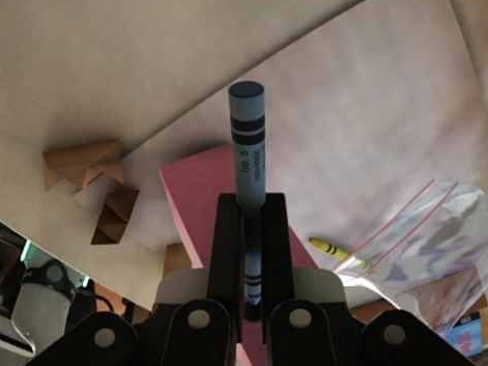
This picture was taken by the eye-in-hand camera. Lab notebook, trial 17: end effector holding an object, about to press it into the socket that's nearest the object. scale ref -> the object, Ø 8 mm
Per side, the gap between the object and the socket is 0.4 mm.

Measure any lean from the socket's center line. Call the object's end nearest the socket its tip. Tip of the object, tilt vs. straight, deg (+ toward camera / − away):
5°
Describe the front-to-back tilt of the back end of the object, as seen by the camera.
Leaning away from the camera
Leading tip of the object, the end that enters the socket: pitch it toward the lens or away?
Away
